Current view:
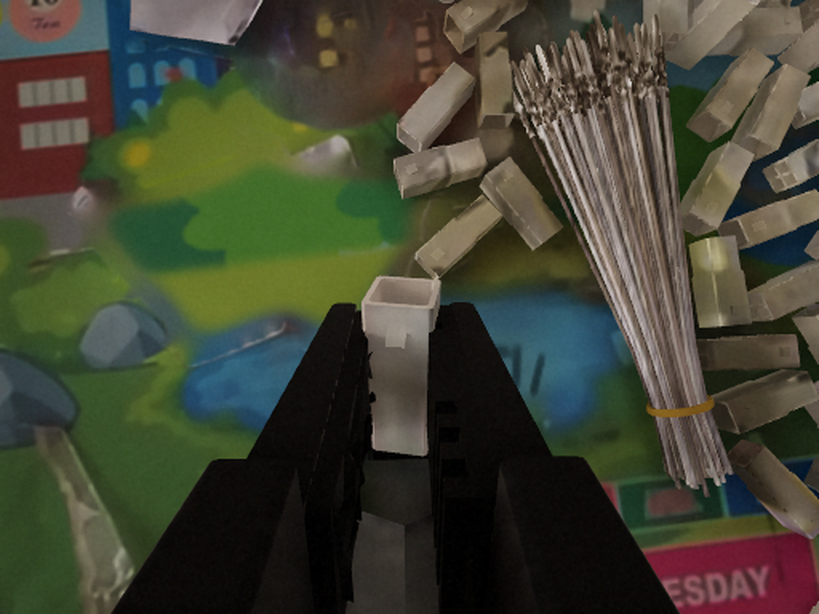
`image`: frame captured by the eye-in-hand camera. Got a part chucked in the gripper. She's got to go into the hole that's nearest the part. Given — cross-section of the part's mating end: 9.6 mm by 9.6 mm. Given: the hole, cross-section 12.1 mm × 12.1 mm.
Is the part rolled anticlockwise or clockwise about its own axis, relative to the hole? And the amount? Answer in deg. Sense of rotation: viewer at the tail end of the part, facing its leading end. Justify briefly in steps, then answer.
Across its leading end, its midline runs from (378, 430) to (430, 436)
Matched to the hole, that would run from (377, 434) to (430, 432)
So it's rolled about 11° clockwise
So: Clockwise, 11 degrees

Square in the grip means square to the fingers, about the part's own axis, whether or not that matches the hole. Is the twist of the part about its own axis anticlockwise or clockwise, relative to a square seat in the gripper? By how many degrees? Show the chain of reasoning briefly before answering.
Across its leading end, its midline runs from (378, 430) to (430, 436)
Square in the fingers, that would run from (377, 433) to (430, 433)
So it's rolled about 10° clockwise
So: Clockwise, 10 degrees

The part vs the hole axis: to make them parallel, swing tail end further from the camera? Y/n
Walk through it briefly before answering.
If it were straight, the part would be seen about 64° from end-on
It's seen about 47° from end-on
Its tail end leans 64 - 47 = 17° nearer to the camera, so its leading end points further from the camera
So: Yes

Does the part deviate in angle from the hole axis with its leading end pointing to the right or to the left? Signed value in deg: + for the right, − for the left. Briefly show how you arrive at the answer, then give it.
Leading end at (403, 433)
20 mm back along its center line: (403, 328)
If it were straight, that would be at (402, 315)
The difference has a component of 0.6 px to the right
At about 6.59 px/mm, that's 0.6 / 6.59 = 0.1 mm
Its tail end leans asin(0.1 / 20) = 0° that way
So: 0

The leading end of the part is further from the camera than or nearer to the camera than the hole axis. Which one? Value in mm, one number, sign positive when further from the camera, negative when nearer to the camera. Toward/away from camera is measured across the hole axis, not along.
-2.2

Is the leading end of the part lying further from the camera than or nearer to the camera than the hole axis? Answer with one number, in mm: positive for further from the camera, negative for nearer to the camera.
-2.2
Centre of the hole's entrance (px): (402, 441)
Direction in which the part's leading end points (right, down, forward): [0.00, 0.89, 0.45]
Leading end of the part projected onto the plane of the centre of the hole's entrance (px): (404, 447)
